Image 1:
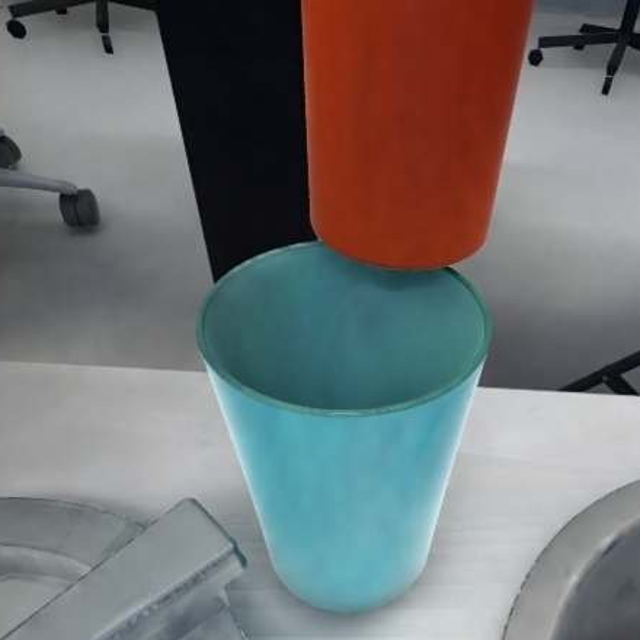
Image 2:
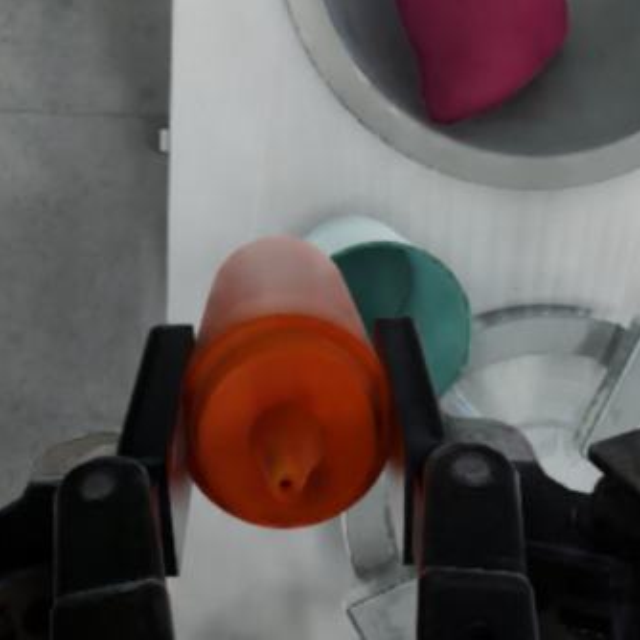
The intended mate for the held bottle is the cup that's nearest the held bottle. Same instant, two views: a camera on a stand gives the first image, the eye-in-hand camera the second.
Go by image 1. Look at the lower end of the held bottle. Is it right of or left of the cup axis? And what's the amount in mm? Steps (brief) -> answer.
Leading end at (399, 227), cup at (347, 311)
Gap along the axis ≈ 1.9 mm
Pushed straight in, it lands at (399, 236)
Its miss has a component of 49.4 px right
Scale that way ≈ 5.61 px/mm
Offset = 49.4 / 5.61 = 8.8 mm
So: right, 8.8 mm
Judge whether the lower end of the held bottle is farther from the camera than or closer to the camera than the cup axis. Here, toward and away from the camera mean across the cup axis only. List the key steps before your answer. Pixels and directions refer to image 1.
Image 1: leading end at (399, 227), cup at (347, 311)
Image 2: leading end at (278, 303), cup at (380, 334)
Let g be the gap along the axis, d the offset away from image 1's camera, and s the offset to the right in image 1
s ≈ 8.8 mm
In image 1 it looks 15.9 mm out along the axis: 0.82 g + 0.57 d - 0.03 s = 15.9
In image 2 it looks -19.1 mm across the axis (right is positive): -0.9 d + 0.43 s = -19.1
Solving: g = 2.0 mm, d = 25.4 mm
So: farther
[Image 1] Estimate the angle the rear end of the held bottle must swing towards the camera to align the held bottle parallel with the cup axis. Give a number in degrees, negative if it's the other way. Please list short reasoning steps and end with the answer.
If it were straight, the held bottle would be seen about 63° from end-on
It's seen about 64° from end-on
Its rear end leans 64 - 63 = 1° farther from the camera, so its leading end points closer to the camera
So: +1
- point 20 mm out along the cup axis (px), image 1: (345, 189)
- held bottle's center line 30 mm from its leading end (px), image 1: (414, 43)
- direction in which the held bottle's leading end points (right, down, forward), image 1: [-0.08, 0.70, 0.70]
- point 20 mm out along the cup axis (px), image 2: (392, 358)
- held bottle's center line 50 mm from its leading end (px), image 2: (282, 361)
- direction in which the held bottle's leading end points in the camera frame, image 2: [-0.06, -0.14, 0.99]
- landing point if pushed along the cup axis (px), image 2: (278, 301)
